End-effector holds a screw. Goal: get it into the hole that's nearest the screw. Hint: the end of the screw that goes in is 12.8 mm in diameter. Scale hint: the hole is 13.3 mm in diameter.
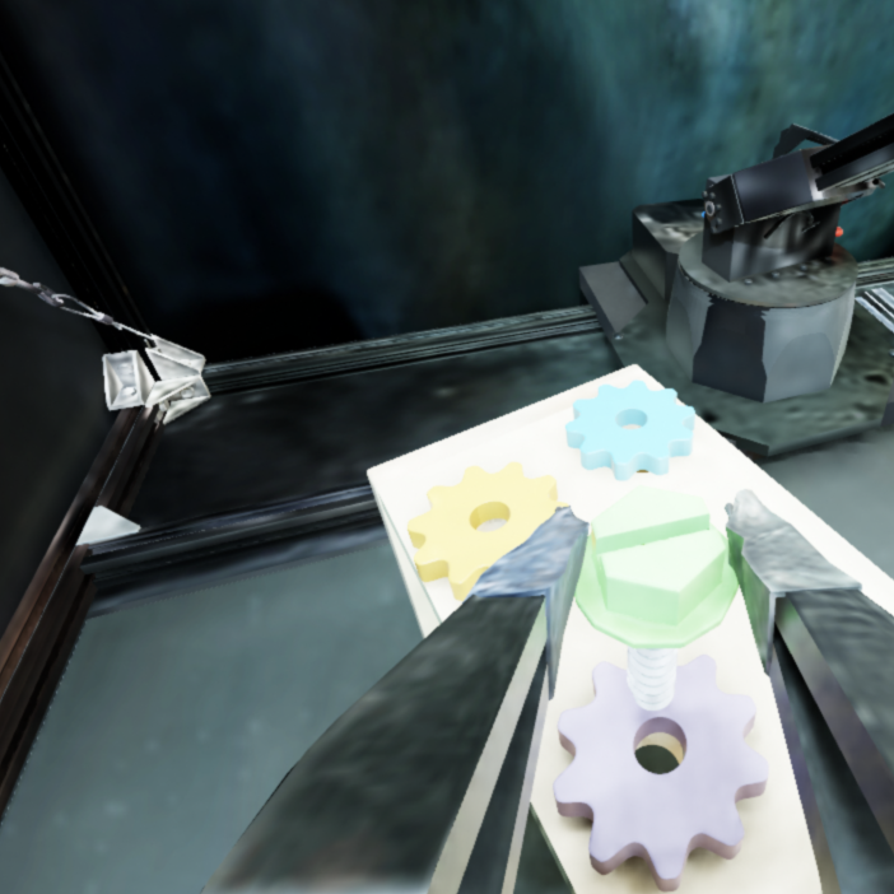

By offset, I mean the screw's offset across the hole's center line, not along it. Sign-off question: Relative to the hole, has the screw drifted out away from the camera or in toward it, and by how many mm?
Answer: Out away from the camera, 9 mm

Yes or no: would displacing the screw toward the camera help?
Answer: Yes

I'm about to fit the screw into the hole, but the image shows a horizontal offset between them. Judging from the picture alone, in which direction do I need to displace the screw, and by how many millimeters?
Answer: Right, 2 mm.
